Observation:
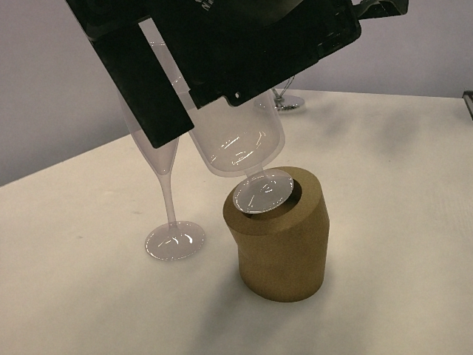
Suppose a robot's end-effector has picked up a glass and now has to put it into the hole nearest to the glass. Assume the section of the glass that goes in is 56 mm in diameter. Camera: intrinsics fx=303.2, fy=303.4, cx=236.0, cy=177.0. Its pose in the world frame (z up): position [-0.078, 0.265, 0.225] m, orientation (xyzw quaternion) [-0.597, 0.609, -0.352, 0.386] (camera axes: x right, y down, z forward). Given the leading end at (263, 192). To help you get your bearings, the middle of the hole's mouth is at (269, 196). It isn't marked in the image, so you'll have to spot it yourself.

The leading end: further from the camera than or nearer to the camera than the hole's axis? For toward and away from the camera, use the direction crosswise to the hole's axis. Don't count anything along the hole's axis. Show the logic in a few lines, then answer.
Leading end at (263, 192), hole at (269, 196)
Gap along the axis ≈ 2.6 mm
Pushed straight in, it lands at (264, 194)
Its miss has a component of 4.2 px further from the camera
Scale that way ≈ 0.69 px/mm
Offset = 4.2 / 0.69 = 6.1 mm
=> further
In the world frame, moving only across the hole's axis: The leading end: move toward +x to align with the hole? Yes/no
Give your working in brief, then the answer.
Move to the right ≈ 3.8 mm, along [0.11, -0.95, 0.31]
Move further from the camera ≈ -6.0 mm, along [0.99, 0.14, 0.09]
x: 3.8 × 0.11 + -6.0 × 0.99 = -5.5 mm
=> no
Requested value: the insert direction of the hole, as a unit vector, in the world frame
[0.13, -0.29, -0.95]
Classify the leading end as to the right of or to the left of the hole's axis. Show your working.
Leading end at (263, 192), hole at (269, 196)
Gap along the axis ≈ 2.6 mm
Pushed straight in, it lands at (264, 194)
Its miss has a component of 4.3 px to the left
Scale that way ≈ 1.13 px/mm
Offset = 4.3 / 1.13 = 3.8 mm
=> left
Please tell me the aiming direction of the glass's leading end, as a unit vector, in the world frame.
[0.12, -0.32, -0.94]
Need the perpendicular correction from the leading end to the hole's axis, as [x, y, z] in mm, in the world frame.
[-5.5, -4.4, 0.6]
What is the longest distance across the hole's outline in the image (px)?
65 px
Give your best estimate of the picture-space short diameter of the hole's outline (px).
40 px
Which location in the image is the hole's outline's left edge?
(239, 208)
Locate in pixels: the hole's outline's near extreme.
(277, 217)
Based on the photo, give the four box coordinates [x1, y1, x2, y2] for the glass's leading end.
[234, 172, 293, 214]
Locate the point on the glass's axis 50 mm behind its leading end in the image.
(243, 145)
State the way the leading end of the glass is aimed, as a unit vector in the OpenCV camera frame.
[0.36, 0.77, 0.53]
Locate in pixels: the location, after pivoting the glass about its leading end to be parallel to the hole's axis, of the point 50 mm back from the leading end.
(245, 145)
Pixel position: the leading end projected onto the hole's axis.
(268, 194)
